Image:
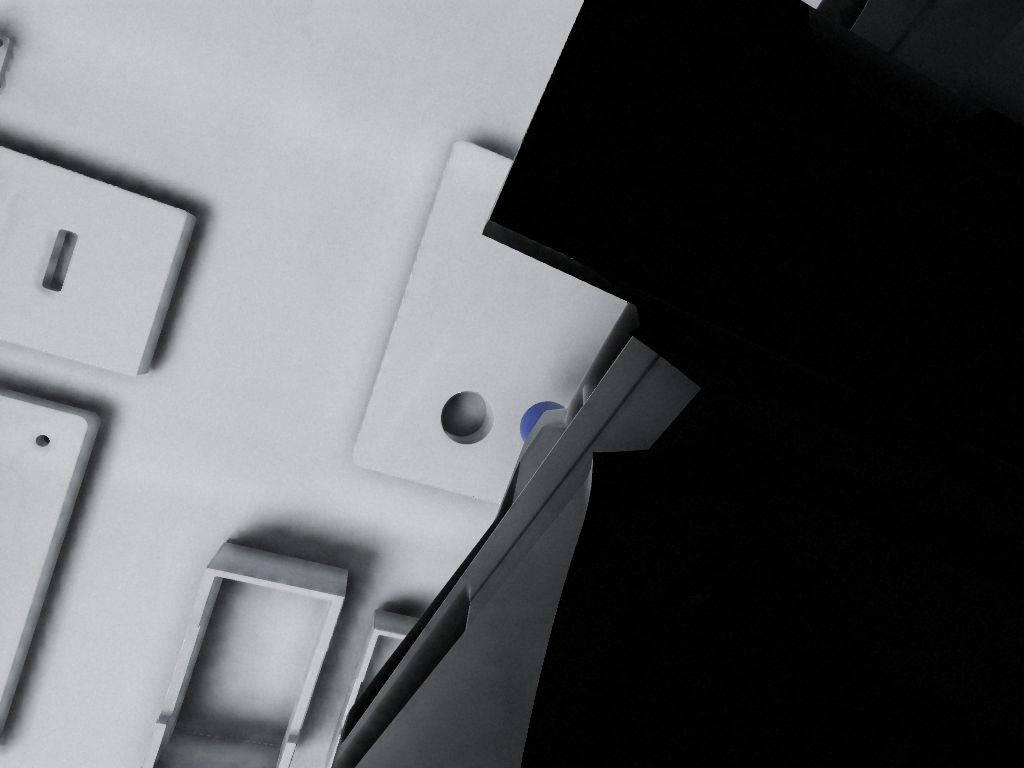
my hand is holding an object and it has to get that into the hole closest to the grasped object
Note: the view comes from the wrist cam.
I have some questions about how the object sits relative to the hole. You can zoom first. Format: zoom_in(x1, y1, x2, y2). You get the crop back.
zoom_in(410, 280, 690, 560)
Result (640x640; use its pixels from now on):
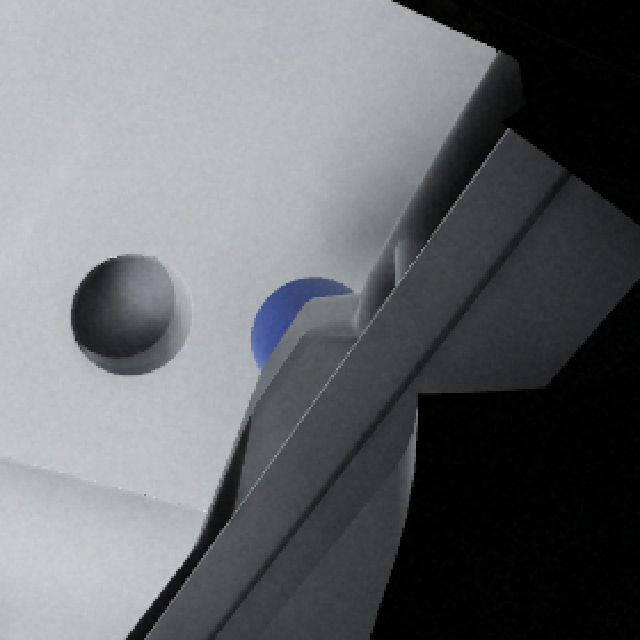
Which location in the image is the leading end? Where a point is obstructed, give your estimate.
[311, 336]
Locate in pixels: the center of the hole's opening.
[132, 314]
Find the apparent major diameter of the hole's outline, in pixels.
123 px
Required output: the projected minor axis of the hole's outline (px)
117 px
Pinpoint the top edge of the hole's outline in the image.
[132, 253]
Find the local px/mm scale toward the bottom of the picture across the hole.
7.1
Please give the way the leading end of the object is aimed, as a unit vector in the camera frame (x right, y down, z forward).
[-0.11, -0.18, 0.98]
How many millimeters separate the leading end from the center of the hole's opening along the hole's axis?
Can't tell exactly when looking along the axis: about 10 to 30 mm. A side view would settle it.
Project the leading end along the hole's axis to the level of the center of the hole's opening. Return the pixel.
[269, 312]
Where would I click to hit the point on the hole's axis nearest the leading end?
[158, 340]
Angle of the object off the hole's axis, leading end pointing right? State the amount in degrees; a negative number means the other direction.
+7
